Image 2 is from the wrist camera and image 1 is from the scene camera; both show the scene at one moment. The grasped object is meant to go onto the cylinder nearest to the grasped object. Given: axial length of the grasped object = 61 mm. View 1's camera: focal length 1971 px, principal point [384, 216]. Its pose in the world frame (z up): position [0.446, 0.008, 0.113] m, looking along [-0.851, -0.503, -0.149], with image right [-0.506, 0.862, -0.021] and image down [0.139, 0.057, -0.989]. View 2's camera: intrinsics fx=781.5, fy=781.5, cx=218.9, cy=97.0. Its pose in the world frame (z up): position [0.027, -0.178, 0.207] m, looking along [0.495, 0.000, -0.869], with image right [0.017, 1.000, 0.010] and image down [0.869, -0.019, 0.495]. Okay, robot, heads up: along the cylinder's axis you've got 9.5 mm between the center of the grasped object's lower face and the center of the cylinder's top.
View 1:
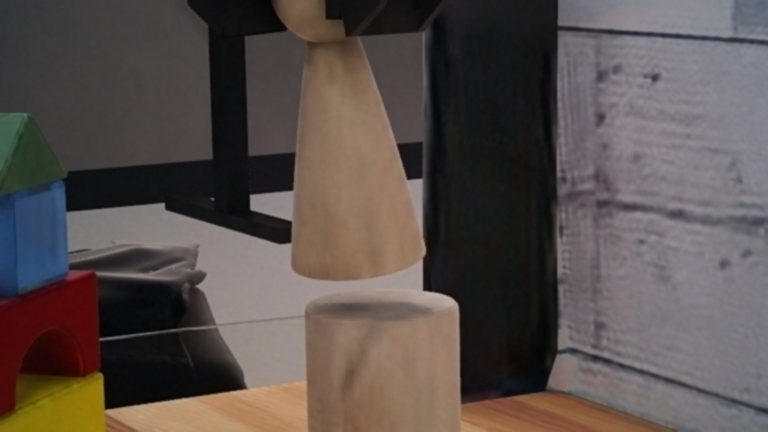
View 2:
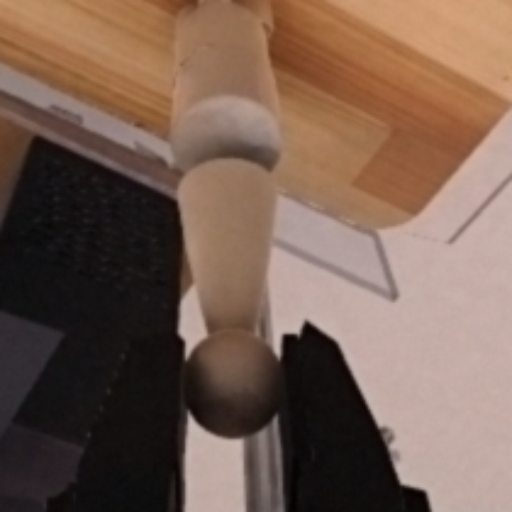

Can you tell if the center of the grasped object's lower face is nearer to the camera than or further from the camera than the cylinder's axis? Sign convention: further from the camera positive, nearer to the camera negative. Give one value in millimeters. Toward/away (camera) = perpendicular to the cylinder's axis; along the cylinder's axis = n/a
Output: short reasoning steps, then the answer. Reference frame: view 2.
View 2: leading end at [227, 194], cylinder at [227, 146]
View 1: leading end at [358, 258], cylinder at [381, 301]
Let g be the gap along the axis, d the offset away from view 2's camera, and s the offset to the right in view 2
s ≈ -0.2 mm
In view 2 it looks 11.7 mm out along the axis: 0.55 g + 0.84 d = 11.7
In view 1 it looks 8.1 mm out along the axis: 0.98 g - 0.17 d - 0.1 s = 8.1
Solving: g = 9.6 mm, d = 7.7 mm
Answer: +7.7
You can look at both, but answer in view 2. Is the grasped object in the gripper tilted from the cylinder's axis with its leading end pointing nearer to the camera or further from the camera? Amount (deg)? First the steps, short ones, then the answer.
If it were straight, the grasped object would be seen about 37° from end-on
It's seen about 47° from end-on
Its tail end leans 47 - 37 = 10° further from the camera, so its leading end points nearer to the camera
Answer: nearer, 10°
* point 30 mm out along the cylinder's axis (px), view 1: [378, 142]
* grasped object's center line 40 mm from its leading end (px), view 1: [333, 44]
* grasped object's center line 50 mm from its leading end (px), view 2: [233, 379]
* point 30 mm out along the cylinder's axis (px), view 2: [229, 221]
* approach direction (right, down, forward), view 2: [-0.01, -0.50, 0.87]
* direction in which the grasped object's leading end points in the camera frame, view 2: [-0.01, -0.64, 0.77]
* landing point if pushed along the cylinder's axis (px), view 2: [227, 171]
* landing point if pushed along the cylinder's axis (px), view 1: [359, 309]
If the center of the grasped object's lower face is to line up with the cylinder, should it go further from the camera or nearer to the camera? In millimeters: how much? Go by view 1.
further, 6.6 mm
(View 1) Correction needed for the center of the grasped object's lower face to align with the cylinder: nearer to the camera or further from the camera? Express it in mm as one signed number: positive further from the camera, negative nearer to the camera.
+6.6
